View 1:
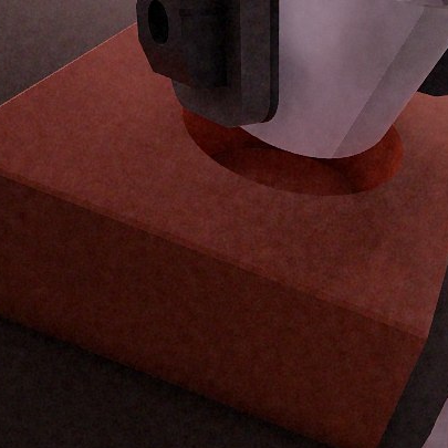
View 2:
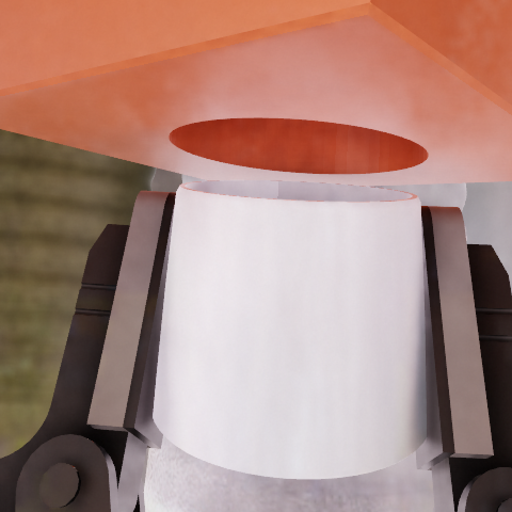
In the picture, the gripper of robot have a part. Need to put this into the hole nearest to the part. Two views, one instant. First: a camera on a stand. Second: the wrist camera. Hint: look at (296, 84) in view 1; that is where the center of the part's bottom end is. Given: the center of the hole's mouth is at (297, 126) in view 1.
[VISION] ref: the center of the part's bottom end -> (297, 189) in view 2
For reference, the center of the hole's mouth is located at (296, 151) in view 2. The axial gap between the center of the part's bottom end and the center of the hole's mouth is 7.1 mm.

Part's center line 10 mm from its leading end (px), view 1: (314, 44)
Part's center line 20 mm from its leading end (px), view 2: (292, 311)
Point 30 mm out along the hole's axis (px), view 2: (283, 333)
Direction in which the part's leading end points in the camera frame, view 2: [0.04, -1.00, 0.05]
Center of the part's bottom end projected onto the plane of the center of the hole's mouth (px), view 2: (300, 146)
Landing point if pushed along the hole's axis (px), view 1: (289, 116)
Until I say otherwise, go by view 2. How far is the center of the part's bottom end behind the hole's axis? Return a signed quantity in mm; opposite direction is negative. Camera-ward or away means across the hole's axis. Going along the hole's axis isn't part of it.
-3.7
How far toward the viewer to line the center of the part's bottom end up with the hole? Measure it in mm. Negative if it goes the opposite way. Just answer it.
-3.7
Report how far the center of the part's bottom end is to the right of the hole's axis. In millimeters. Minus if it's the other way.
0.6
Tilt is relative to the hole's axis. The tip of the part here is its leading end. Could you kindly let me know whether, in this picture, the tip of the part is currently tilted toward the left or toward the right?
The tip is tilted toward the left.
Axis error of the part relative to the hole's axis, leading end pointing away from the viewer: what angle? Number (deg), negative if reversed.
-13
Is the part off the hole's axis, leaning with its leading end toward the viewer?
Yes
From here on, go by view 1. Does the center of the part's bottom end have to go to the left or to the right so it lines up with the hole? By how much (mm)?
Right, 1.9 mm
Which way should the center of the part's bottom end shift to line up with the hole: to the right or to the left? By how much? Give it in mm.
Right, 1.9 mm
